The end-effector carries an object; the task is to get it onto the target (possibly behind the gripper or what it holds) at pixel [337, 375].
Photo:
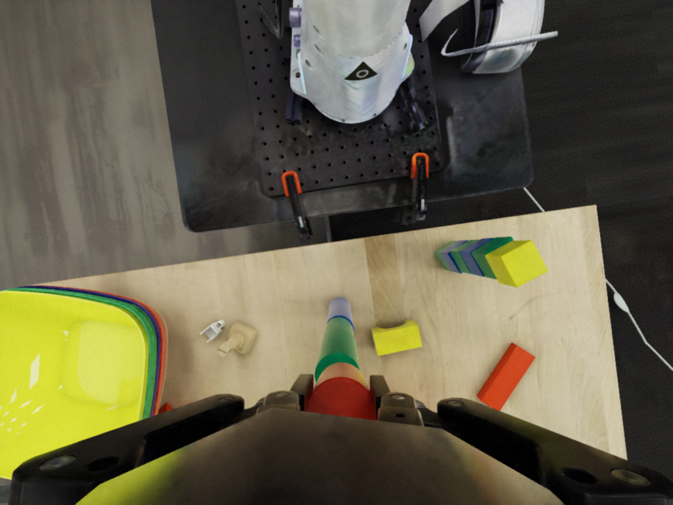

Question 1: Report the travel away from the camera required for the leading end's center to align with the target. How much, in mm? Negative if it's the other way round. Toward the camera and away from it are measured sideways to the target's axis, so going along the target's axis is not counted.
-1
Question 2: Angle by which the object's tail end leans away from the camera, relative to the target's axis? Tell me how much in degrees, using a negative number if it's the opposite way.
-14.9
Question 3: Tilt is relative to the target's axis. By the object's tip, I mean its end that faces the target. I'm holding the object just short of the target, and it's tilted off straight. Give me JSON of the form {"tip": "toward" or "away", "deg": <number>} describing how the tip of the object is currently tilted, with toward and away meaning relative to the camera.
{"tip": "away", "deg": 14.9}
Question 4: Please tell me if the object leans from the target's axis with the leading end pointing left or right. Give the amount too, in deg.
Right, 0.6°
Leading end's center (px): (341, 388)
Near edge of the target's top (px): (337, 352)
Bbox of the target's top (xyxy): [315, 353, 360, 398]
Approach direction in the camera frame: [0.02, -0.03, 1.00]
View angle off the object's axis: 9.8°
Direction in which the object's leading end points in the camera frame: [0.02, 0.23, 0.97]
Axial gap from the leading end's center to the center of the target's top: 17 mm
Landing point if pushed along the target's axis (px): (341, 376)
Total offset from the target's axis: 3 mm
